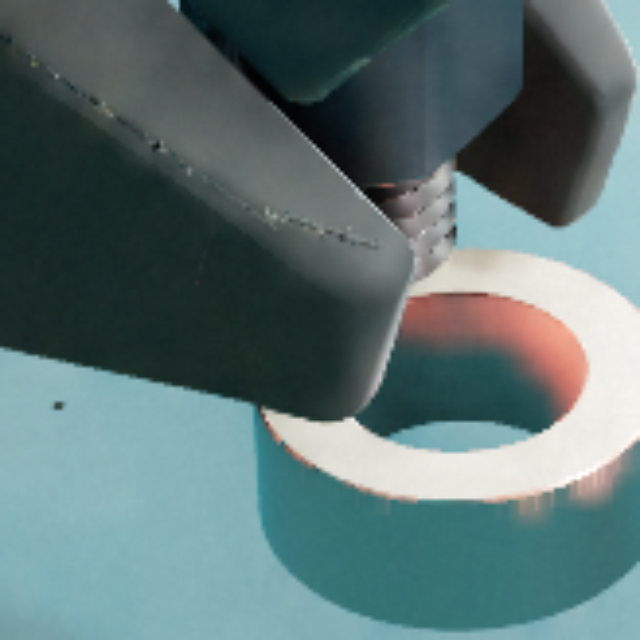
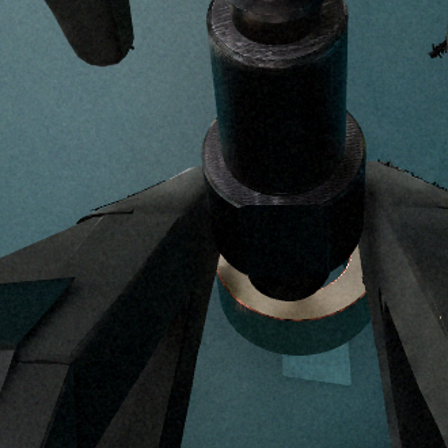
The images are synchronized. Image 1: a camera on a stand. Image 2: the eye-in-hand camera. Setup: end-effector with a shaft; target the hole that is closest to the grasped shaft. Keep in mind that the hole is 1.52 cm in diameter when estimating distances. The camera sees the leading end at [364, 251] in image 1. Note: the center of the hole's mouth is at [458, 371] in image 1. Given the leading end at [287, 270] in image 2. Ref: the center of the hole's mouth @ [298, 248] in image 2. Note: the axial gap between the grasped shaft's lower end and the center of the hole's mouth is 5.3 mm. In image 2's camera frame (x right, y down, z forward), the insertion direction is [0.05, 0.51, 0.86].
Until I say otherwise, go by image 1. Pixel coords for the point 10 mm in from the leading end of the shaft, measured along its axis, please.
[360, 115]

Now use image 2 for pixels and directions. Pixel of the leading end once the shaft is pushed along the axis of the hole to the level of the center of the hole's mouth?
[288, 291]

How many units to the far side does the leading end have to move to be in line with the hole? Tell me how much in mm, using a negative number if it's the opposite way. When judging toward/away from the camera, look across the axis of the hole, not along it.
7.4

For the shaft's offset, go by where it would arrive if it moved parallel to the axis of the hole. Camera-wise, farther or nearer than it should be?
Nearer

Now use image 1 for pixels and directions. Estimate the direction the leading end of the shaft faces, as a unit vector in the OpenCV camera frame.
[0.00, 0.74, 0.67]

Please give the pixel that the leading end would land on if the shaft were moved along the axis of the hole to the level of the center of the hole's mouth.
[367, 320]

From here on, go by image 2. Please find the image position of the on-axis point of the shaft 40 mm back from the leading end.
[278, 69]
